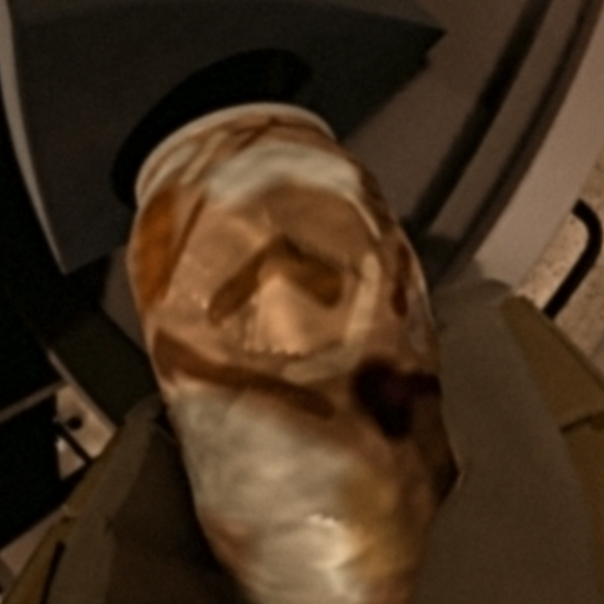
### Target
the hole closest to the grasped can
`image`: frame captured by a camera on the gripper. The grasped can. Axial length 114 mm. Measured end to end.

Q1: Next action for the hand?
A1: Tilt the grasped can's tail end 14 deg right and 14 deg farther from the camera, pivoting on its leading end. Move the grasped can 1.7 mm right and 2.9 mm farther from the camera. Then slide it straight in.
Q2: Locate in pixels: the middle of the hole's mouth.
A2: (219,139)
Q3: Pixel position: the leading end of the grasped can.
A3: (238,177)
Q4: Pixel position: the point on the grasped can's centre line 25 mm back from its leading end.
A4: (266,261)
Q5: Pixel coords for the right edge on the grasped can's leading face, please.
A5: (333,138)
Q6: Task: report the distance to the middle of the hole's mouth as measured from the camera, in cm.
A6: 10.3 cm
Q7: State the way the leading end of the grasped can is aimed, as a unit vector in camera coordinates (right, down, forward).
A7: [-0.32, -0.90, 0.31]
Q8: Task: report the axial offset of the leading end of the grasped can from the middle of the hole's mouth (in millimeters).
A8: 13.9
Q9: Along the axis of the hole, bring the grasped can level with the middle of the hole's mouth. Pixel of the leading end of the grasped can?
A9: (212,139)
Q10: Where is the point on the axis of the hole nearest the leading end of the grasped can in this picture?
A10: (245,176)
